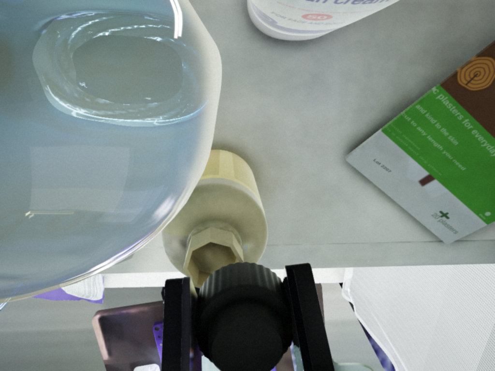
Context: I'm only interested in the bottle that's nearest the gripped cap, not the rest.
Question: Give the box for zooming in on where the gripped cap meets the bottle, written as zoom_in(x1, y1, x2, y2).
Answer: zoom_in(100, 161, 310, 371)
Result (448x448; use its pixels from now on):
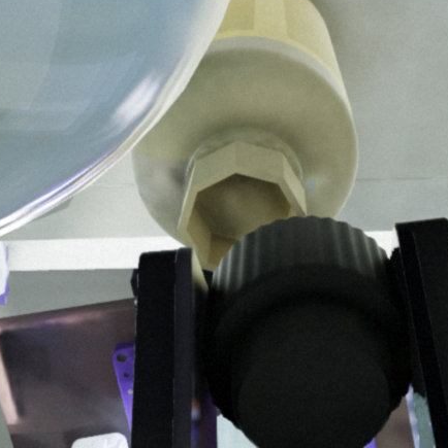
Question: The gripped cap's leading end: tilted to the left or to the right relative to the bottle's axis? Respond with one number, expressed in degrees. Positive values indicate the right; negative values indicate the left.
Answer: 0
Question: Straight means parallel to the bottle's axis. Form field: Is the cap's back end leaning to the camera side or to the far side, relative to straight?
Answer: The back end leans 2° to the camera side.
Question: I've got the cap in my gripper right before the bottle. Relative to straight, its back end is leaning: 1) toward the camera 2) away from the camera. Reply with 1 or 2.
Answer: 1
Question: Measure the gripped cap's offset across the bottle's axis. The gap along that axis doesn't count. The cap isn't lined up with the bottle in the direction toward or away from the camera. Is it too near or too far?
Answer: Too near
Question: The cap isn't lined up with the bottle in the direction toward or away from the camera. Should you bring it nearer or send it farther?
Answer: Farther
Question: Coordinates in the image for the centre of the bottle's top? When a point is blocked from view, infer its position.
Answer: (242, 224)
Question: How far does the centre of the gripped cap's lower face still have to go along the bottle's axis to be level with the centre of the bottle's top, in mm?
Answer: 26.6 mm
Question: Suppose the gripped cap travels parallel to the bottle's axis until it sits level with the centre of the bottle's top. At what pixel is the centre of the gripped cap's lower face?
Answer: (297, 211)
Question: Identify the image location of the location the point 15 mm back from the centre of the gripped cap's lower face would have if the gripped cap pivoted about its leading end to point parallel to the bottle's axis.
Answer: (310, 374)
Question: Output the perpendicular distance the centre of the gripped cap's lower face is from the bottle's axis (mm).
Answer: 9.8
